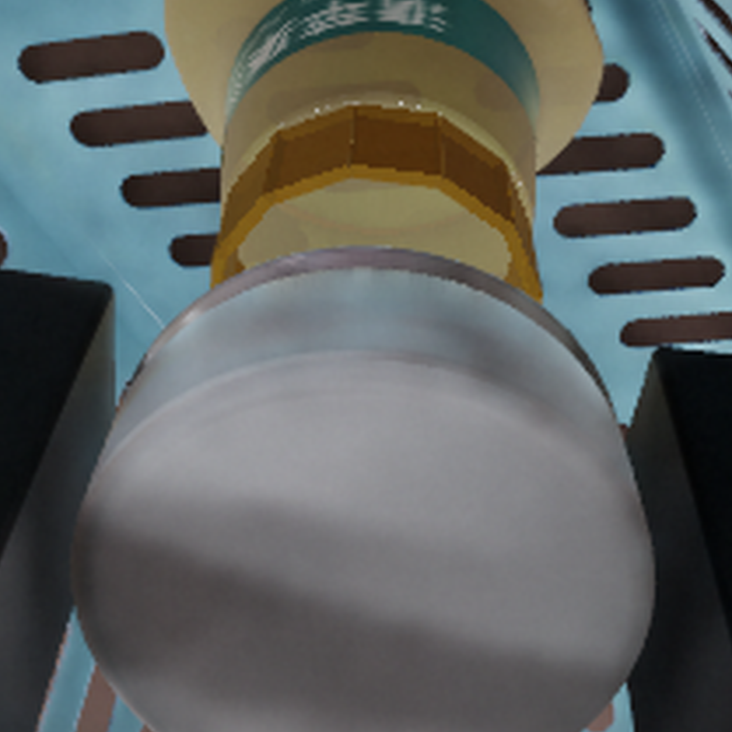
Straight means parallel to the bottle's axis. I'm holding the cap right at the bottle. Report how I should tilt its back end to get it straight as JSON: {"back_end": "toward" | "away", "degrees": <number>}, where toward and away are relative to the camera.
{"back_end": "away", "degrees": 12}

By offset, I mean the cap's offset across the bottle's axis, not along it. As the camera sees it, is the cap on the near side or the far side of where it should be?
the near side

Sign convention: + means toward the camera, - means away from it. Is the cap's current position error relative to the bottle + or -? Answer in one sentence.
The error is +.
